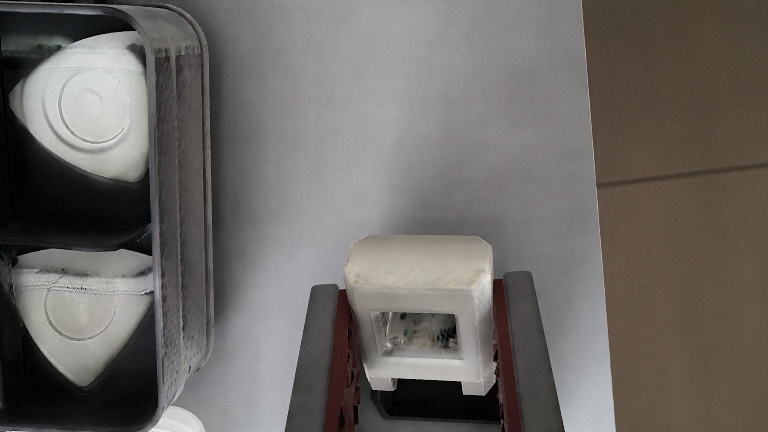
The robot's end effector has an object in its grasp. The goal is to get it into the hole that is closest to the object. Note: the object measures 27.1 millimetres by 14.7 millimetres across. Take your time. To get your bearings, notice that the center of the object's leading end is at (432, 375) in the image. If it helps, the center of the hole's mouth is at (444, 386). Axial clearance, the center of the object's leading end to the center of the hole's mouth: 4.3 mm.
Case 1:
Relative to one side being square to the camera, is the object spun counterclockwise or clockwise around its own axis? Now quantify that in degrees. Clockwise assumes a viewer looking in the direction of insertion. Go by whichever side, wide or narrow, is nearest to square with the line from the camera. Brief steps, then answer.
Across its leading end, its midline runs from (371, 372) to (495, 378)
Square to the camera, that would run from (370, 383) to (494, 366)
So it's rolled about 13° clockwise
Answer: clockwise, 13°
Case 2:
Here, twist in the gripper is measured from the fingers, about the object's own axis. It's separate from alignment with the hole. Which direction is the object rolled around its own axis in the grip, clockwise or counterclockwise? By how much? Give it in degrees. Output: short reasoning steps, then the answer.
Across its leading end, its midline runs from (371, 372) to (495, 378)
Square in the fingers, that would run from (370, 378) to (495, 371)
So it's rolled about 7° clockwise
Answer: clockwise, 7°
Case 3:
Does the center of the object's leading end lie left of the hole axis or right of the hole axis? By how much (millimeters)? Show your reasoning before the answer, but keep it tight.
Leading end at (432, 375), hole at (444, 386)
Gap along the axis ≈ 4.3 mm
Pushed straight in, it lands at (431, 387)
Its miss has a component of 13.2 px left
Scale that way ≈ 4.71 px/mm
Offset = 13.2 / 4.71 = 2.8 mm
Answer: left, 2.8 mm
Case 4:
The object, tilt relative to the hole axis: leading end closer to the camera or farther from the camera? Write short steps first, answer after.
If it were straight, the object would be seen about 36° from end-on
It's seen about 39° from end-on
Its back end leans 39 - 36 = 3° farther from the camera, so its leading end points closer to the camera
Answer: closer
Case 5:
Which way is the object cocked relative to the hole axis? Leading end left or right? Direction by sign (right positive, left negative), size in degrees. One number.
8
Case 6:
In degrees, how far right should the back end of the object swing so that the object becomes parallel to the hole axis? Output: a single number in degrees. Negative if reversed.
8
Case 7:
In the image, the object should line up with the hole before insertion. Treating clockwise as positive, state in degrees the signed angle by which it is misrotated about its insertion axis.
+6°
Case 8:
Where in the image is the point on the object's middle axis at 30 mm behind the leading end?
(417, 271)
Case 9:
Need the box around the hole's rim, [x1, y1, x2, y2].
[377, 354, 512, 420]
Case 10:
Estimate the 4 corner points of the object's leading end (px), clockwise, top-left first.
(375, 352), (496, 357), (493, 400), (366, 393)
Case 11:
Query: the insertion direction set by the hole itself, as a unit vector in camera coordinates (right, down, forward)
[0.00, 0.73, 0.68]
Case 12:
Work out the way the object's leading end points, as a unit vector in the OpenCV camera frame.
[0.13, 0.77, 0.63]
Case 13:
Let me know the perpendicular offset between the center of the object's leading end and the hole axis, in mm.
2.9 mm
